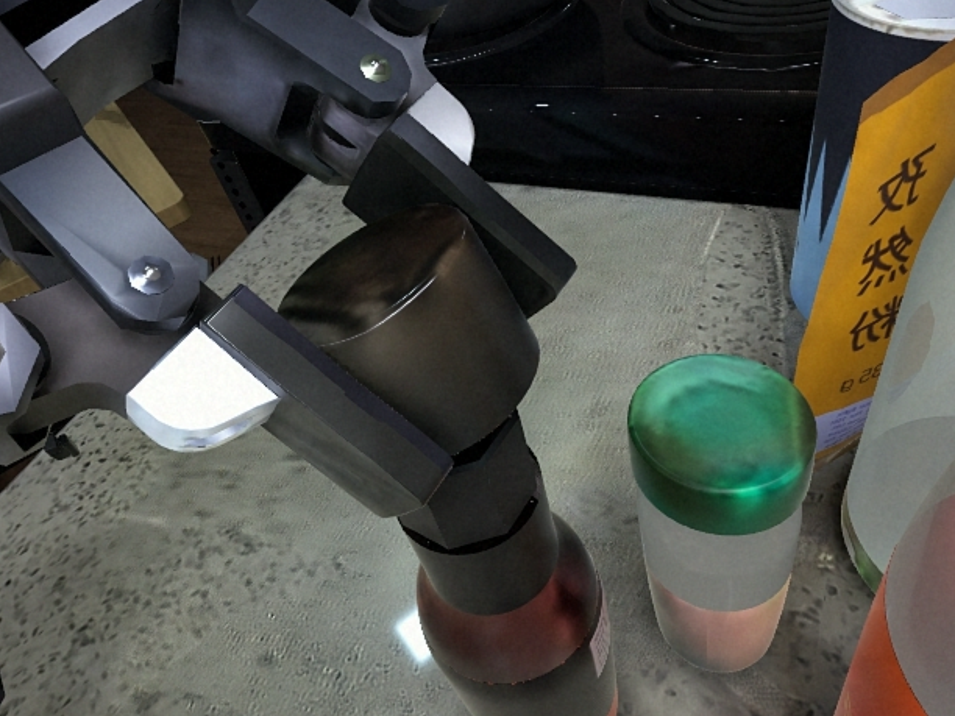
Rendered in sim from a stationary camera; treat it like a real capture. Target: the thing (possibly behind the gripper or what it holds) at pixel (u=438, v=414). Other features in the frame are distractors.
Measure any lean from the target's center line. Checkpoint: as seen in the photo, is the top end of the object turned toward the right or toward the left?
left

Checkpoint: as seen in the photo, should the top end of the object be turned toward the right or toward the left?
right

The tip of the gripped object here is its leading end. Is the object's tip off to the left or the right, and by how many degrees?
The right, 12.8°

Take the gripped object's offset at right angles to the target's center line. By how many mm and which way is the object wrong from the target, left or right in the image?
3 mm right

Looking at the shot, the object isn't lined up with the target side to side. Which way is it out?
Right

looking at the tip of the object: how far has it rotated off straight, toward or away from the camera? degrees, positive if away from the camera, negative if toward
-12.8°

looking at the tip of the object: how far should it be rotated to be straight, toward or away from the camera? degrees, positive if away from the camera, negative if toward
+12.8°

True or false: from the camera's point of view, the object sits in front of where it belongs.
True

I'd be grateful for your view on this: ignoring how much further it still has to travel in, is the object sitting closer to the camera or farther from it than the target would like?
closer
